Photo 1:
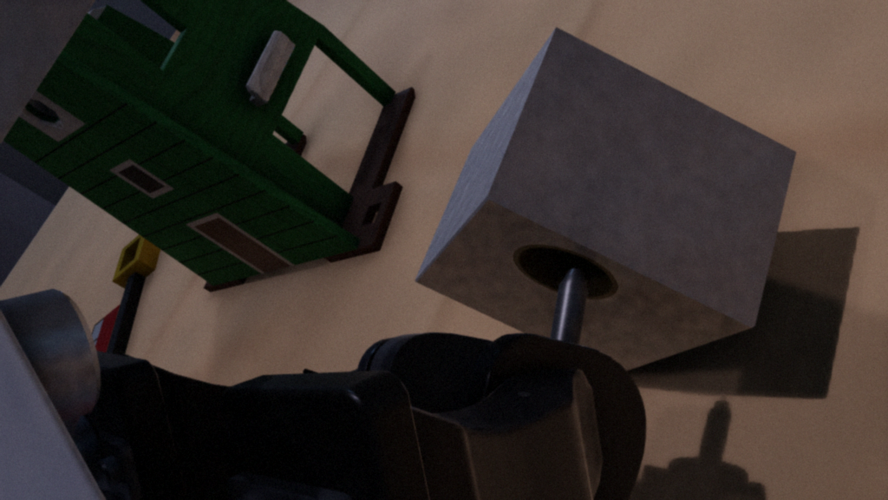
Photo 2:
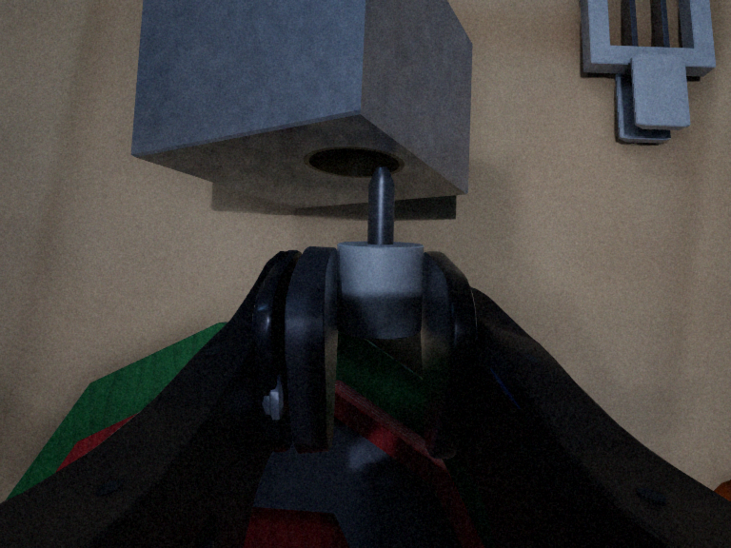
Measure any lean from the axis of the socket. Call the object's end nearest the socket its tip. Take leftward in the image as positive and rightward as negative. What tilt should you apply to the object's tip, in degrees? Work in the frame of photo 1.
-9°
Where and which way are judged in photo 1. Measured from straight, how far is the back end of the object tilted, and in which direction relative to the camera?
7°, away from the camera
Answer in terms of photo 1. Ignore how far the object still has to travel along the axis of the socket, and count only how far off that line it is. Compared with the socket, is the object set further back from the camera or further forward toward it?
Further forward
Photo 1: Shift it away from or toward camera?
Away
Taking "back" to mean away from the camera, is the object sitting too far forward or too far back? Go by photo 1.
too far forward
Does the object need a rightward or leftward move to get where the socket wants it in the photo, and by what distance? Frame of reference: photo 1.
Leftward, 2.1 mm
